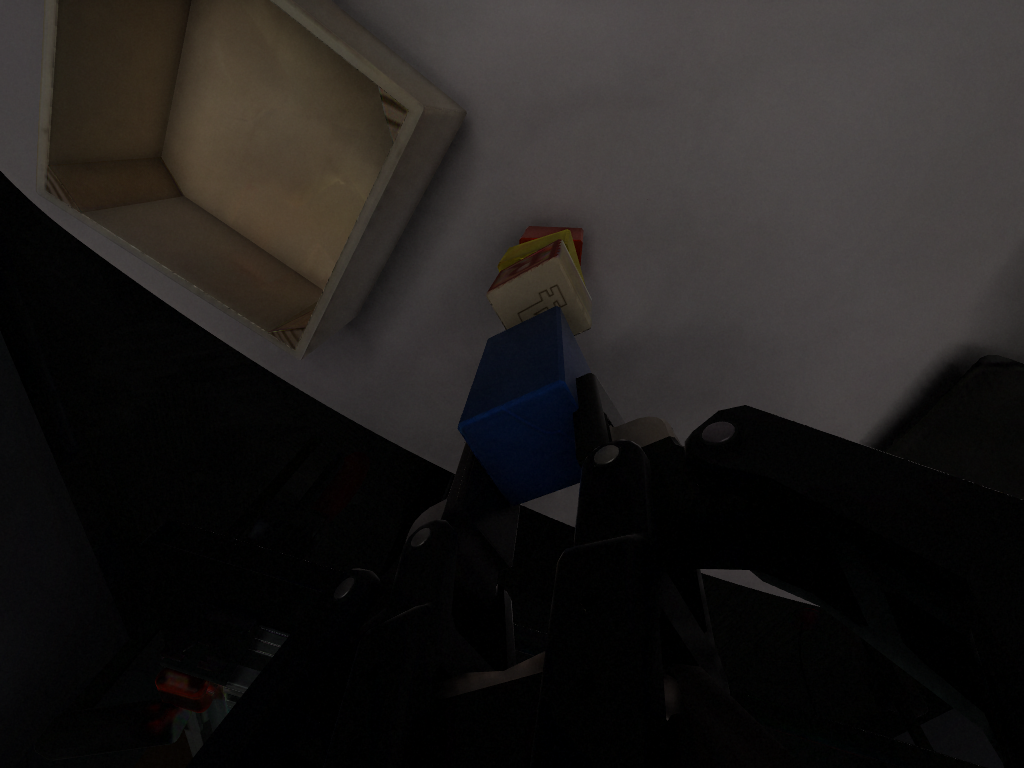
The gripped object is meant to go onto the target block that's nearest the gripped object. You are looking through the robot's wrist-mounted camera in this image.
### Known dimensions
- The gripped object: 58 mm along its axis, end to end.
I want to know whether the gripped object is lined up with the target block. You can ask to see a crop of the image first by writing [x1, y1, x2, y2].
[380, 160, 760, 540]
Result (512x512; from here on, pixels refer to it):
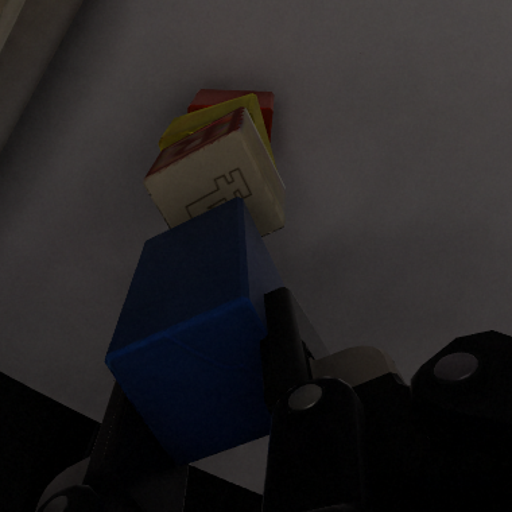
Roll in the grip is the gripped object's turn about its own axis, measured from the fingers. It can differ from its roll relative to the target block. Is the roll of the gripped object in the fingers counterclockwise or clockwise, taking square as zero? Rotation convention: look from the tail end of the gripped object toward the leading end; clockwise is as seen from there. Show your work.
Across its leading end, its midline runs from x=167, y=285 to x=264, y=241
Square in the fingers, that would run from x=168, y=288 to x=263, y=239
So it's rolled about 3° clockwise
=> clockwise
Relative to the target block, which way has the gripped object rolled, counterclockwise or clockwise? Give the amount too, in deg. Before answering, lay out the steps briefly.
Across its leading end, its midline runs from x=167, y=285 to x=264, y=241
Matched to the target block, that would run from x=167, y=286 to x=264, y=240
So it's rolled about 1° clockwise
=> clockwise, 1°
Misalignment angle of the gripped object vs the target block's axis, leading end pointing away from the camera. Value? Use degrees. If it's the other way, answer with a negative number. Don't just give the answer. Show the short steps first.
Leading end at x=214, y=264
50 mm back along its center line: x=209, y=366
If it were straight, that would be at x=188, y=378
The difference has a component of 15.2 px towards the camera
At about 4.02 px/mm, that's 15.2 / 4.02 = 3.8 mm
Its tail end leans asin(3.8 / 50) = 4° that way, so its leading end points away from the camera
=> 4
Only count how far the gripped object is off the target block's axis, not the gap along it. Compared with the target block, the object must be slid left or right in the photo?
Left
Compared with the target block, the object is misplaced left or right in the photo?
Right
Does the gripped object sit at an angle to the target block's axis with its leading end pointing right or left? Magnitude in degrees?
left, 4°
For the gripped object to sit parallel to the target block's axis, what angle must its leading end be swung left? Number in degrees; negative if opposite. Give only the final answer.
-4
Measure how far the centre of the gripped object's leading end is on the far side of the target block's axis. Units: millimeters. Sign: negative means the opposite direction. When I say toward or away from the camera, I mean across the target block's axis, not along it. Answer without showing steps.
13.9
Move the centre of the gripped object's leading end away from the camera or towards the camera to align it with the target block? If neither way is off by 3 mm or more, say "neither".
towards
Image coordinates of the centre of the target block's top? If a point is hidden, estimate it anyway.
x=213, y=204
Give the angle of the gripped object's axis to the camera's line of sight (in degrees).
24°
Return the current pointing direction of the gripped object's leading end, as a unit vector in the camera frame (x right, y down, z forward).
[0.08, -0.46, 0.89]
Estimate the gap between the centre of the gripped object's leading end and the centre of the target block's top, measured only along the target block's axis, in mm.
7.1 mm
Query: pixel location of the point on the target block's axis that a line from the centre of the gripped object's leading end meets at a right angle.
x=210, y=214
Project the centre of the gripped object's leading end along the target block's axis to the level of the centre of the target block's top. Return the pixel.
x=217, y=252
